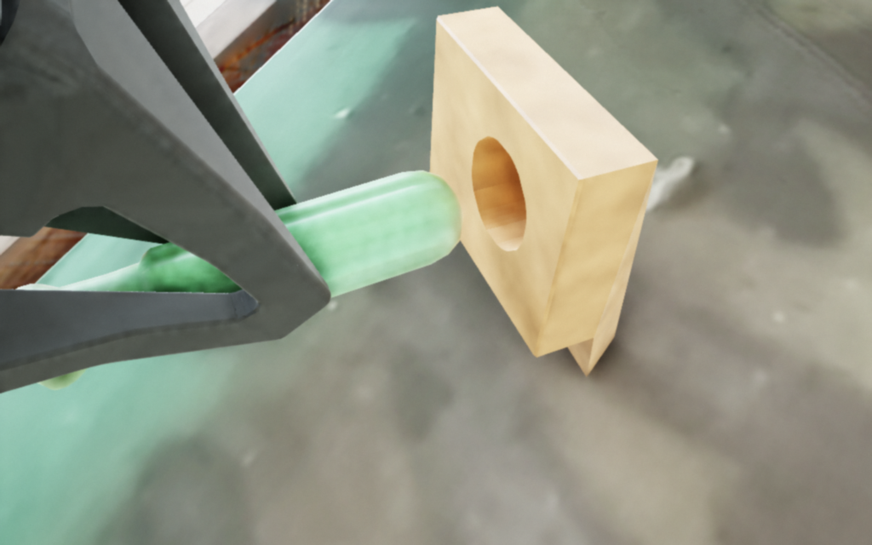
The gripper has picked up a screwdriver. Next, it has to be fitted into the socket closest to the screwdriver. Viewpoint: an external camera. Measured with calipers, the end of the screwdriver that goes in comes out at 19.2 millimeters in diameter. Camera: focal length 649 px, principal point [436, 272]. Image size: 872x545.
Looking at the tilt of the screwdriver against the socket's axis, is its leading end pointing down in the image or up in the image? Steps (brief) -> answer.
Leading end at [457, 205]
50 mm back along its center line: [214, 282]
If it were straight, that would be at [208, 268]
The difference has a component of 15.3 px down in the image
At about 5.39 px/mm, that's 15.3 / 5.39 = 2.8 mm
Its tail end leans asin(2.8 / 50) = 3° that way, so its leading end points up in the image
=> Up
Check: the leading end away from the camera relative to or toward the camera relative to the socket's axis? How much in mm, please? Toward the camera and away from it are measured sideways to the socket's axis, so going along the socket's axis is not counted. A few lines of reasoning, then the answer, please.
Leading end at [457, 205], socket at [497, 195]
Gap along the axis ≈ 7.7 mm
Pushed straight in, it lands at [490, 197]
Its miss has a component of 6.7 px away from the camera
Scale that way ≈ 1.97 px/mm
Offset = 6.7 / 1.97 = 3.4 mm
=> Away, 3.4 mm
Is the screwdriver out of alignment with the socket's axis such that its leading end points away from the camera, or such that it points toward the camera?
Toward
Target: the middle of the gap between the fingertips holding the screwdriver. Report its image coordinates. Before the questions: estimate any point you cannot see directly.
[291, 270]
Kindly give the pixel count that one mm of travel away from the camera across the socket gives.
2.0
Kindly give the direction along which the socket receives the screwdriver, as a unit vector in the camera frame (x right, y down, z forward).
[0.92, -0.26, 0.30]
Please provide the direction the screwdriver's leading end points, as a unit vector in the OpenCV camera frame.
[0.93, -0.31, 0.21]
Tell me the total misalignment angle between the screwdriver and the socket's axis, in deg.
6°
